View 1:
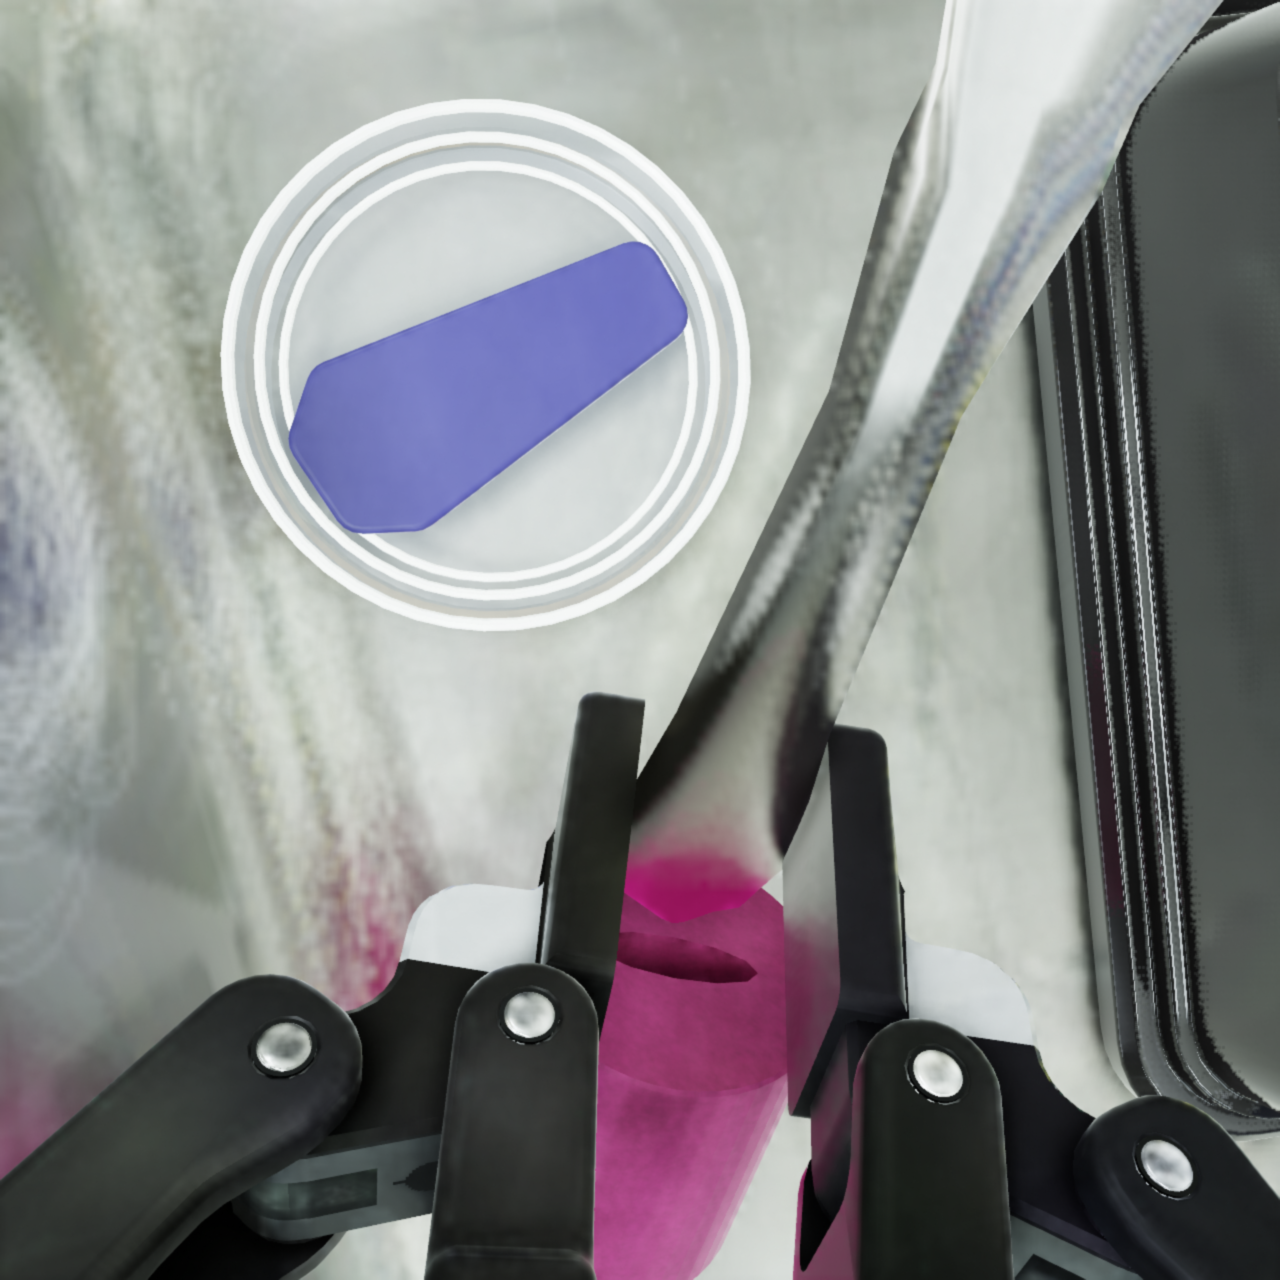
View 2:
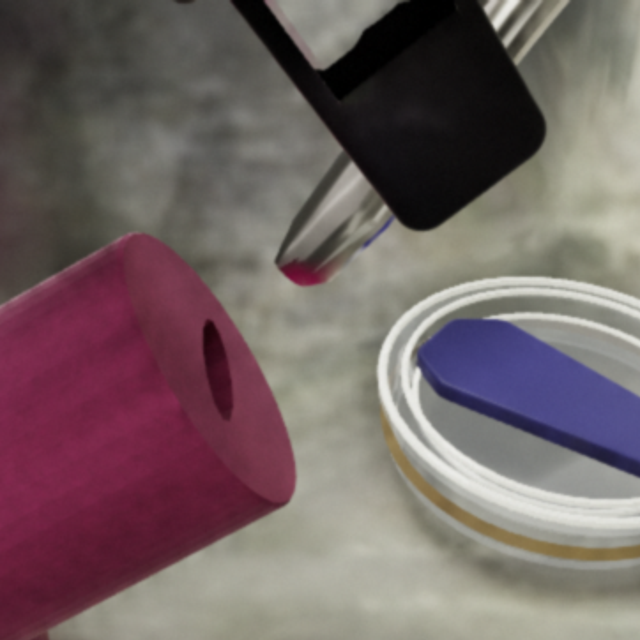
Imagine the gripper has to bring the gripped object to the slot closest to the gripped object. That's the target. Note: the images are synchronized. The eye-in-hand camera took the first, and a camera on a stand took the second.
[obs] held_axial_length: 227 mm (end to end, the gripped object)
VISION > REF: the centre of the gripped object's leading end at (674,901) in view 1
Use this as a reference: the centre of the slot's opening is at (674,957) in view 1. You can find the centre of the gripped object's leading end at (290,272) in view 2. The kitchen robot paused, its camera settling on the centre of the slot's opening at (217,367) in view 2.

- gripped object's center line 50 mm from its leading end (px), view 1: (763,704)
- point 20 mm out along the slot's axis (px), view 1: (708,857)
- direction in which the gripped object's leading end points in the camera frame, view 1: [-0.16, 0.56, 0.81]
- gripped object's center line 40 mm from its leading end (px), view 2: (479,52)
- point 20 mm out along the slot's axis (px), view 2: (336,302)
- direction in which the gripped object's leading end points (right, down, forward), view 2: [-0.66, 0.69, 0.29]
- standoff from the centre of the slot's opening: 16 mm
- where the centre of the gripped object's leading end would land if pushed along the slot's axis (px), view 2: (194,326)
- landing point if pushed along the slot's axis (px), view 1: (647,983)
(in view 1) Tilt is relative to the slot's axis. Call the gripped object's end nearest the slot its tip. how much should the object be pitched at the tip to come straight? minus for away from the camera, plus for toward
+21°
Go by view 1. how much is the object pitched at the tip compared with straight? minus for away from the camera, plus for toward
-21°
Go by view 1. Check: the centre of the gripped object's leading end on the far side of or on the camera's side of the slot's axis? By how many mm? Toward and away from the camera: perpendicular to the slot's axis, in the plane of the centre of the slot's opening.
camera's side, 6 mm
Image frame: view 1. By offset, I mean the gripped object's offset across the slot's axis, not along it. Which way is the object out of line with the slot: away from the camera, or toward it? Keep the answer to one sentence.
It is out of line toward the camera.
